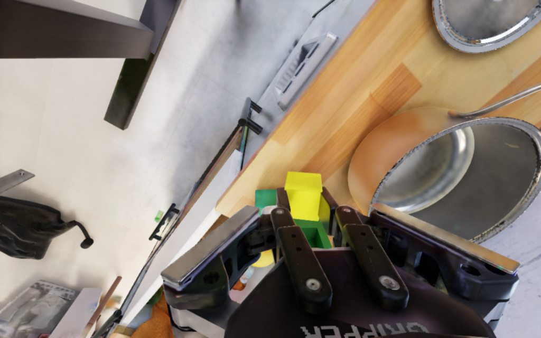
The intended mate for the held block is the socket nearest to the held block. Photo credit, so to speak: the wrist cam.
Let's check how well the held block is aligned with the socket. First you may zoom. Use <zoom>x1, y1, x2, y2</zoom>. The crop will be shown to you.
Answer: <zoom>250, 160, 380, 290</zoom>
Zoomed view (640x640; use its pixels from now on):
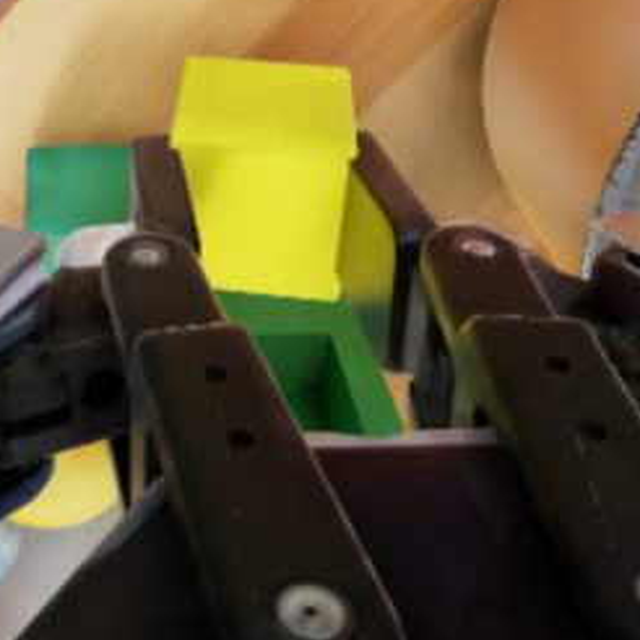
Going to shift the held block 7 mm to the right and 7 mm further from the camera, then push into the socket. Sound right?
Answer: No. Turn the held block 12.2° anticlockwise, as seen from its back end. Then make that move, and guide it straight in.
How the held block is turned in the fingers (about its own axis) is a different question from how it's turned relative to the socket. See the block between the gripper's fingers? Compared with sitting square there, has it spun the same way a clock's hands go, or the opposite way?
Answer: It has spun the same way as a clock's hands, by 10.9°.
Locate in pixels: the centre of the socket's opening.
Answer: (274, 389)
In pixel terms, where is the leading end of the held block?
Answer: (253, 239)
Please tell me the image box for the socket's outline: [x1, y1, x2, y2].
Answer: [190, 333, 369, 453]
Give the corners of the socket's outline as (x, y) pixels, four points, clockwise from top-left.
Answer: (190, 336), (330, 333), (369, 448), (211, 453)
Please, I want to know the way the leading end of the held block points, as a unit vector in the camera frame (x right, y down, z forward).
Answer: [0.00, 0.88, 0.47]
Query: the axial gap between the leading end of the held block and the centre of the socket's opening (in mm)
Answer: 42
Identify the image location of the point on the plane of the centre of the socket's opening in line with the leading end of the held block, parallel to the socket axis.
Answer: (234, 406)
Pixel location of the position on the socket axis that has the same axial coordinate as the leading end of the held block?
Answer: (297, 224)
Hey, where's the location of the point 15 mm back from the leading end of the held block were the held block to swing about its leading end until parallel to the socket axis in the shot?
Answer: (260, 171)
